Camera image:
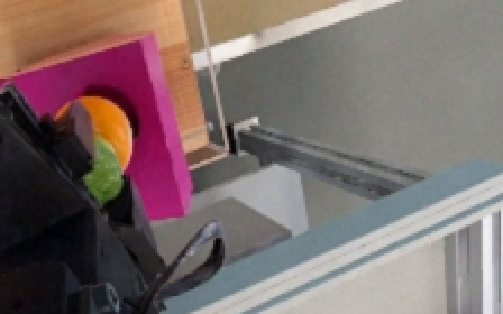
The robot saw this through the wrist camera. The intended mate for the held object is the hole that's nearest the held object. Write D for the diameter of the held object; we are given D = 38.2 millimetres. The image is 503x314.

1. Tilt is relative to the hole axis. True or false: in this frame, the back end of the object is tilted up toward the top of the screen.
False
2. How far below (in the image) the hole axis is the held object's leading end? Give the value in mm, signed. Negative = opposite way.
0.2
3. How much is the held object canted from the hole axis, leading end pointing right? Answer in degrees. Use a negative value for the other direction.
-13.1
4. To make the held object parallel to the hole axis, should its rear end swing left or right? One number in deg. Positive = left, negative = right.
13.1
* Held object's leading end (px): [91, 132]
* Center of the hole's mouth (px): [101, 123]
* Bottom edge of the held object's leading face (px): [92, 166]
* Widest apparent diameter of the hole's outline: 79 px
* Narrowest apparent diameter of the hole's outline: 72 px
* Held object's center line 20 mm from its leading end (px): [89, 152]
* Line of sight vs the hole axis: 21.9 deg
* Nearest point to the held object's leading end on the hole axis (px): [93, 132]
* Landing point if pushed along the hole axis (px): [100, 124]
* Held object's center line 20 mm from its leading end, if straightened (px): [79, 145]
